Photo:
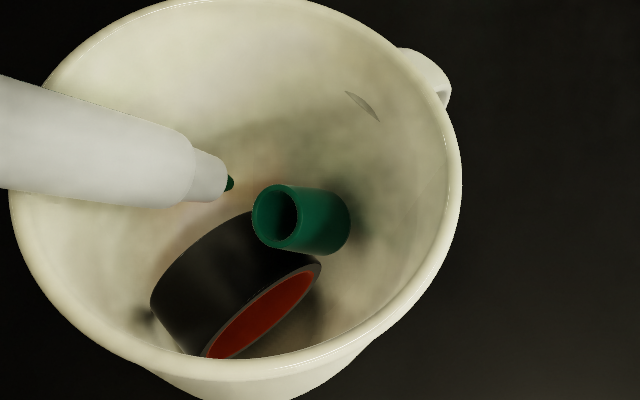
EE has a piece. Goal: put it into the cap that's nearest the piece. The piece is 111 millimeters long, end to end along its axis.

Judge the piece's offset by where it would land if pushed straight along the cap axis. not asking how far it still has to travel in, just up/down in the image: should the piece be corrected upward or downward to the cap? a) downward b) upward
a

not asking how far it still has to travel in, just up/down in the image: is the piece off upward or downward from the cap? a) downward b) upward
b

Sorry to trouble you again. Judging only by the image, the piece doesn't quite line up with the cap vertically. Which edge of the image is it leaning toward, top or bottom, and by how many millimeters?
Top, 5.6 mm

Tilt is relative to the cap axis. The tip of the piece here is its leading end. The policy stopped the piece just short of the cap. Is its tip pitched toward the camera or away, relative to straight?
Its tip is pitched away from the camera.

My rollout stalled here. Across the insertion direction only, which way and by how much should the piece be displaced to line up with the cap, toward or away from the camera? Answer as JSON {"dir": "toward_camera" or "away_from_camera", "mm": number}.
{"dir": "toward_camera", "mm": 8.2}

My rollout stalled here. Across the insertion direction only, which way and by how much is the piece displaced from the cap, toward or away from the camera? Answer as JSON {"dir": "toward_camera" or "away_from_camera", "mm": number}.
{"dir": "away_from_camera", "mm": 8.2}

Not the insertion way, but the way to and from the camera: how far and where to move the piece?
8.2 mm closer to the camera
